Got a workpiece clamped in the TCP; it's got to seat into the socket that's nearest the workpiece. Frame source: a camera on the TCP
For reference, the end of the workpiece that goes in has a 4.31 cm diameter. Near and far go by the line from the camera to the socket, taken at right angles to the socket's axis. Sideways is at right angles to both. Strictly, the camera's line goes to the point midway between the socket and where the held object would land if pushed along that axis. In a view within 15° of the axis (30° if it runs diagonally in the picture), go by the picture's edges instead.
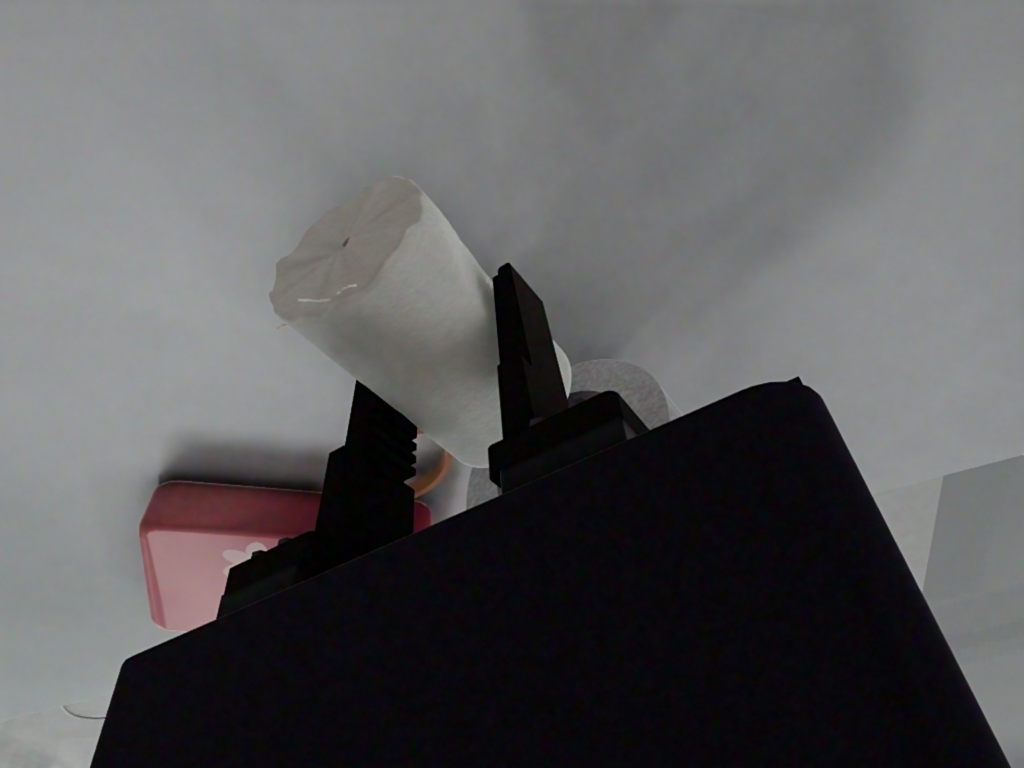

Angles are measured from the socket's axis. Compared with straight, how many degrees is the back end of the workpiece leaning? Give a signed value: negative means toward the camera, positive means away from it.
-5°
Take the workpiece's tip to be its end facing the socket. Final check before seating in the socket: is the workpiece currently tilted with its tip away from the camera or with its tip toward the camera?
It is tilted with its tip 5° away from the camera.
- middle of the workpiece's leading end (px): (507, 402)
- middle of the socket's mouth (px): (558, 453)
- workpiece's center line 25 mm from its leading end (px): (454, 352)
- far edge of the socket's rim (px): (525, 421)
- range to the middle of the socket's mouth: 21.2 cm
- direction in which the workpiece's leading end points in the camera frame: [0.55, 0.55, 0.63]
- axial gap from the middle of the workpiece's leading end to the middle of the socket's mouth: 27 mm
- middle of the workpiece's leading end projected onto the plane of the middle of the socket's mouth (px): (559, 452)
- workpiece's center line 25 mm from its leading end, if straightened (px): (451, 348)
